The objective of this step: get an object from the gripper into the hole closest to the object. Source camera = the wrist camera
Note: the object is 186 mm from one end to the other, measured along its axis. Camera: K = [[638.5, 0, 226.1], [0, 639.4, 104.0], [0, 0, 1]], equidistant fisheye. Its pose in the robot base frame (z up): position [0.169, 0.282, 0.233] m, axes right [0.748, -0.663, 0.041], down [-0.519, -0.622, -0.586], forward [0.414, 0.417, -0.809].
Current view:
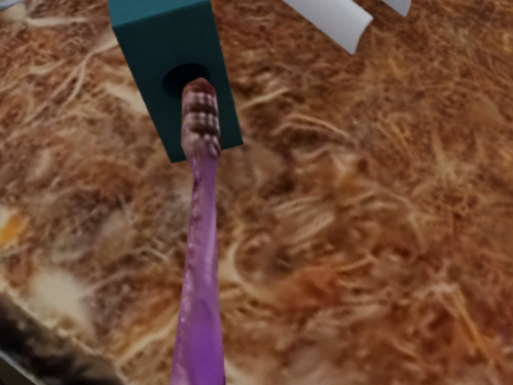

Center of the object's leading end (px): (199, 85)
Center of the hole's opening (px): (185, 81)
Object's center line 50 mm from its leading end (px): (199, 209)
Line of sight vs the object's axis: 47.3°
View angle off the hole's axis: 52.7°
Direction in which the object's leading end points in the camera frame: [-0.03, -0.76, 0.65]
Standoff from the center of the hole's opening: 4.3 mm
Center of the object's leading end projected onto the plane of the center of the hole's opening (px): (197, 75)
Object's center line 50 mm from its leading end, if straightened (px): (233, 213)
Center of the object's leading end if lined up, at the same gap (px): (187, 91)
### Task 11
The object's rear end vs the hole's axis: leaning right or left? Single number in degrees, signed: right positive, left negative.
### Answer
-10.9
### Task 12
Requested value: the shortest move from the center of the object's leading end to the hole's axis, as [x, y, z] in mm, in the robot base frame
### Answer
[-3.7, 2.0, -2.4]
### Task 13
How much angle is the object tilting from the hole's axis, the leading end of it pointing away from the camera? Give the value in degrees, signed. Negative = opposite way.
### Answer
6.9
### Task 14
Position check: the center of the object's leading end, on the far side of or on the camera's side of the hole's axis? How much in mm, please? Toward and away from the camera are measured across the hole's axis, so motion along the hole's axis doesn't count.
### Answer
Camera's side, 1.7 mm
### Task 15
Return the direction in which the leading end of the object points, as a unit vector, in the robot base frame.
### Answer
[0.64, 0.76, -0.09]
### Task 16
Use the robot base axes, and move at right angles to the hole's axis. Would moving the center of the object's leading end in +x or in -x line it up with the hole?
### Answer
-x
